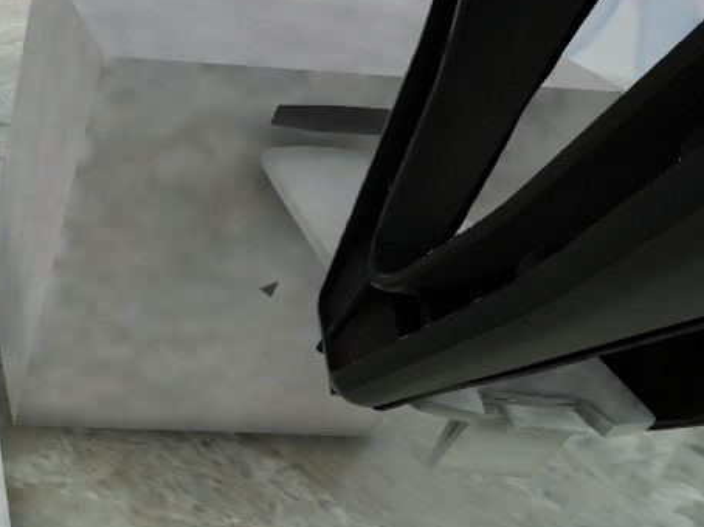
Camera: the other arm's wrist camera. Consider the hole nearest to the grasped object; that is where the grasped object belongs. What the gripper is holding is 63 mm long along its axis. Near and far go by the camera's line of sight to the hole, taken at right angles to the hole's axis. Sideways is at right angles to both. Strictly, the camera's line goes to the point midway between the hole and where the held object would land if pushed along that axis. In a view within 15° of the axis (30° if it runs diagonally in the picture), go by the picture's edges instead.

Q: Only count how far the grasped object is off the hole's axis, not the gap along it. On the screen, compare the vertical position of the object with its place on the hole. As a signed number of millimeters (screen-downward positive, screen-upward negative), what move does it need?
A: -5.3 mm
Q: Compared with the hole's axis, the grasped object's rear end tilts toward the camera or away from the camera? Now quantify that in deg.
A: Toward, 5°
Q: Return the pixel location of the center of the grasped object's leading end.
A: [332, 155]
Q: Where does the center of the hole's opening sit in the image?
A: [353, 120]
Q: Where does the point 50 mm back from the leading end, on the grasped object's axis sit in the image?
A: [483, 351]
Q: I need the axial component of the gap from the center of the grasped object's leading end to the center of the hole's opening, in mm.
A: 2.5 mm
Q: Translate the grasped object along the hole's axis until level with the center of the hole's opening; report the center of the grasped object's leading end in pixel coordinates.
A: [325, 148]
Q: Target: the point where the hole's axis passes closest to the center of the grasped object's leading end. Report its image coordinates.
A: [360, 126]
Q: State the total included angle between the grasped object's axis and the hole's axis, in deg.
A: 5°
